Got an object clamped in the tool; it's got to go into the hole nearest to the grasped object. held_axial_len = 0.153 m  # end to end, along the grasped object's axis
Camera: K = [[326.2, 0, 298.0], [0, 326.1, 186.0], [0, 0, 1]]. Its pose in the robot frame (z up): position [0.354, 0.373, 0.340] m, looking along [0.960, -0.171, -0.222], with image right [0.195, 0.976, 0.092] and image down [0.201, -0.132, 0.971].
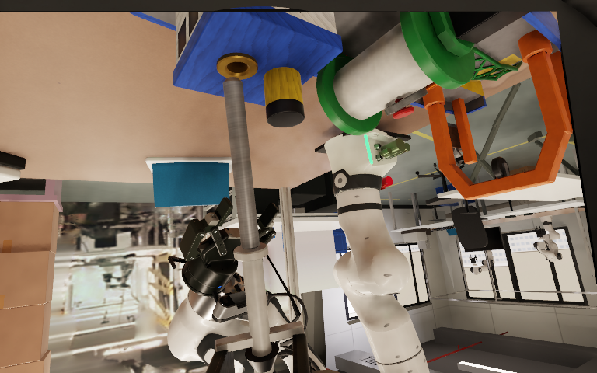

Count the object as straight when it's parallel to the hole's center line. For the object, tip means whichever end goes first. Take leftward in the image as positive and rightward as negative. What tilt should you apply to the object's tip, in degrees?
-3°

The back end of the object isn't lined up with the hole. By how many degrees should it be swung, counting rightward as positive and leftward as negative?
-3°

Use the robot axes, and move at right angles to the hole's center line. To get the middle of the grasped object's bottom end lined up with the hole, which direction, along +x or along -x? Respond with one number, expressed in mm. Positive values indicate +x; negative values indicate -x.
2

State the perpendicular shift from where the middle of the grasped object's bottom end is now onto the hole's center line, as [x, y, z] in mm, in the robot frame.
[1.5, 2.0, 0.0]

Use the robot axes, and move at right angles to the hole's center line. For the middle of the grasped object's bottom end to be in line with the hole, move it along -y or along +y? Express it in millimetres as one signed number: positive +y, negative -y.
2

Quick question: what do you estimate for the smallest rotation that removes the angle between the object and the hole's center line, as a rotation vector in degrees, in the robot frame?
[-4, -20, 0]

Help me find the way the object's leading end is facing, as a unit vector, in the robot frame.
[-0.34, 0.07, -0.94]

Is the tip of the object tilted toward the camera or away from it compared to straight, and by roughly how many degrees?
Toward the camera, 20°

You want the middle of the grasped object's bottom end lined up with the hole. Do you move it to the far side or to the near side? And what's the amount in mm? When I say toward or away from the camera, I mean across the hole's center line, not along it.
Far side, 1 mm

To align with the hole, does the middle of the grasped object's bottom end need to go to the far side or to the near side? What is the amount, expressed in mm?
Far side, 1 mm

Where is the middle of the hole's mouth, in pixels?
(237, 69)

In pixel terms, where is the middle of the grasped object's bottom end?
(232, 78)

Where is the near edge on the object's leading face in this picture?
(232, 76)

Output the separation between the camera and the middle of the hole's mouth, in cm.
14.7 cm

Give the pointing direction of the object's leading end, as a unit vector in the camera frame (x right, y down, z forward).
[-0.09, -0.99, -0.13]

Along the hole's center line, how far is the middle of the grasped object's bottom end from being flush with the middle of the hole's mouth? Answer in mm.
5 mm

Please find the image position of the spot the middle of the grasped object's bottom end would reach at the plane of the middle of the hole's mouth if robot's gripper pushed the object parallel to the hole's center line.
(231, 68)

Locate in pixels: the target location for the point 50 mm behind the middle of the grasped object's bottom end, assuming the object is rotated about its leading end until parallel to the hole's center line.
(238, 197)
